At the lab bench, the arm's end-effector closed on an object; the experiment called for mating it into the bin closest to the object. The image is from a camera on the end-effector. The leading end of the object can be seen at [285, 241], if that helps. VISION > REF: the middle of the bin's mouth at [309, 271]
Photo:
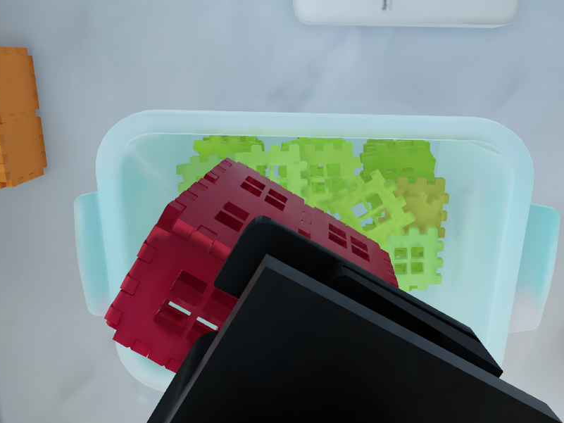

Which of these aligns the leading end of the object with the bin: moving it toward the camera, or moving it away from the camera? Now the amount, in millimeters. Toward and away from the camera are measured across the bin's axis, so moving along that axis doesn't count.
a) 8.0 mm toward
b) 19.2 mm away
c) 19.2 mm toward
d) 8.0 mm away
b

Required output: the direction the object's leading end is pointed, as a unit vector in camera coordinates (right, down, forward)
[0.06, -0.27, 0.96]

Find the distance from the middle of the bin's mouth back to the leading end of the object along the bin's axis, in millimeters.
4.3

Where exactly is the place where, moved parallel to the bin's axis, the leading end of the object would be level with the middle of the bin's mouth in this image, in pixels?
[286, 238]

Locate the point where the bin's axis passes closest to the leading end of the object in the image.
[309, 275]
